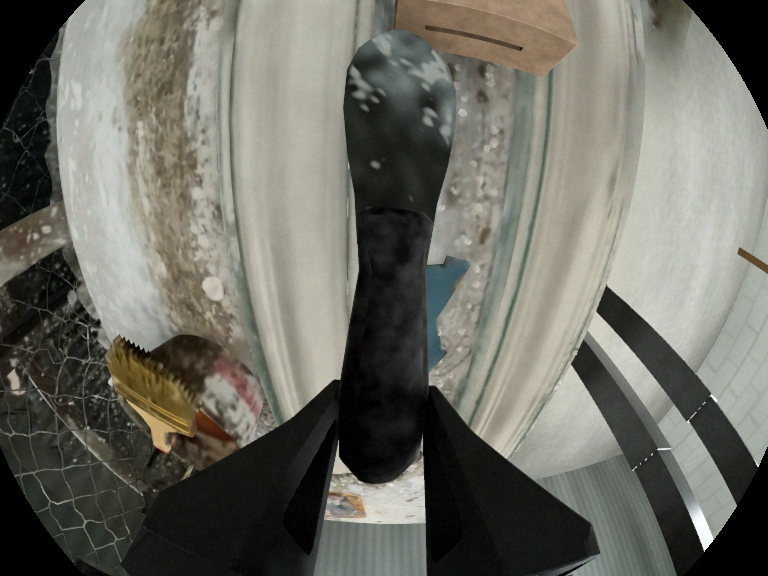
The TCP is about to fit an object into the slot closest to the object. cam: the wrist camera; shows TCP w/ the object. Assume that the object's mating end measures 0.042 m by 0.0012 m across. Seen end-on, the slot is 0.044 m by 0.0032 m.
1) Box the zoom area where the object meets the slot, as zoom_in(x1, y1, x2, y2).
zoom_in(240, 0, 680, 440)
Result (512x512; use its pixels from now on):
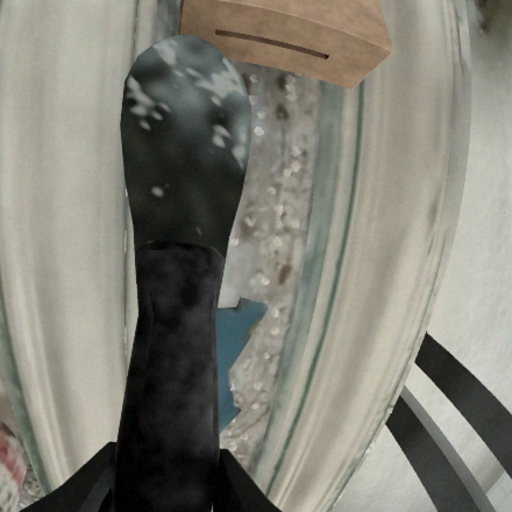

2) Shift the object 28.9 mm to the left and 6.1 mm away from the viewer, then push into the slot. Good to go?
Not yet. That move goes the wrong way. Swing the object's tail end 3 deg away from the viewer, pivoting on its leading end. Turn it 11 deg anticlockwise, as seen from its tail end. Shift the object 28.9 mm to the right and 6.1 mm away from the viewer. Then guide it straight in.

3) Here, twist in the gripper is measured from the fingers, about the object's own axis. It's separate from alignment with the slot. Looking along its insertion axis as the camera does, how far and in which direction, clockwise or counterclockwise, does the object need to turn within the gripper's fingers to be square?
It needs to turn 15° counterclockwise in the fingers.

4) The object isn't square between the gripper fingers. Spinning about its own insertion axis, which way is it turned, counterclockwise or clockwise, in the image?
clockwise
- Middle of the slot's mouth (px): [274, 42]
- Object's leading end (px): [193, 35]
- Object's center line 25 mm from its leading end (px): [190, 84]
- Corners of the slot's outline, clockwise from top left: [215, 29], [329, 55], [326, 59], [214, 34]
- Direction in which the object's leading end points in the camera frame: [0.07, -0.99, -0.09]
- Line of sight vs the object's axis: 43 deg
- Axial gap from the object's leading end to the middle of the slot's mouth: 3.4 mm
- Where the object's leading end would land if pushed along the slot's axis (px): [193, 29]
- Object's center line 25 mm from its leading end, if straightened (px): [190, 87]
